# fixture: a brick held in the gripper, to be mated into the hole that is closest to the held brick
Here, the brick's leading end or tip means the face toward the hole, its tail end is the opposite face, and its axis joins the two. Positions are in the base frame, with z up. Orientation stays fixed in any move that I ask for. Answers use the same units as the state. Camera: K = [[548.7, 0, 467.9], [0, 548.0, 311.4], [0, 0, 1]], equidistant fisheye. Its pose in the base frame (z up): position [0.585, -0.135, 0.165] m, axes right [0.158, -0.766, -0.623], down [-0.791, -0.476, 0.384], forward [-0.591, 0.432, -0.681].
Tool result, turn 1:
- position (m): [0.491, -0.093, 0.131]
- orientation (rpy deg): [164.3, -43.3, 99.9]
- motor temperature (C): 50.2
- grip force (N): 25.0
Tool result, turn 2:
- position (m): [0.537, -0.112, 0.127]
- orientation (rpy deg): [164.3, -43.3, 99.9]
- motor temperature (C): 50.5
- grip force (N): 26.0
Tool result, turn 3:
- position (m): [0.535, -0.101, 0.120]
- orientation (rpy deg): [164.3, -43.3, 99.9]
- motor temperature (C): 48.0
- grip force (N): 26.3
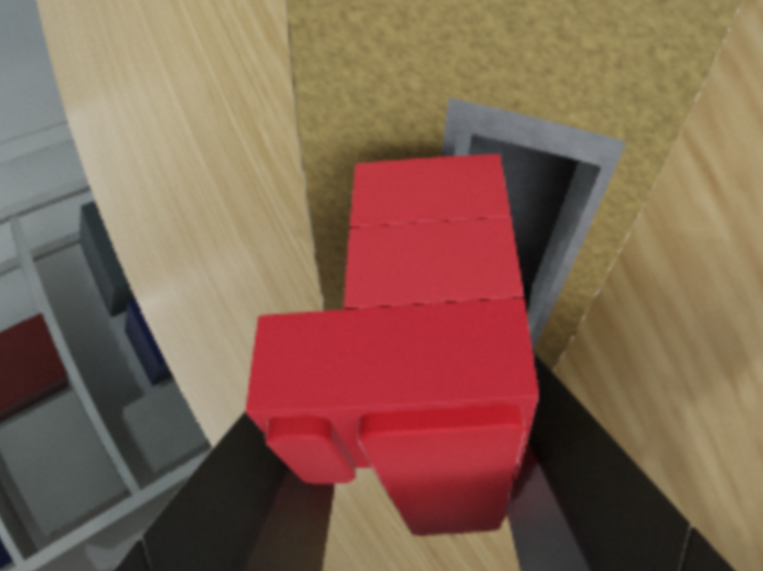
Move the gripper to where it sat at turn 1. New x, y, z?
[0.491, -0.093, 0.131]
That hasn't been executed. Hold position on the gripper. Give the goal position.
[0.535, -0.101, 0.120]
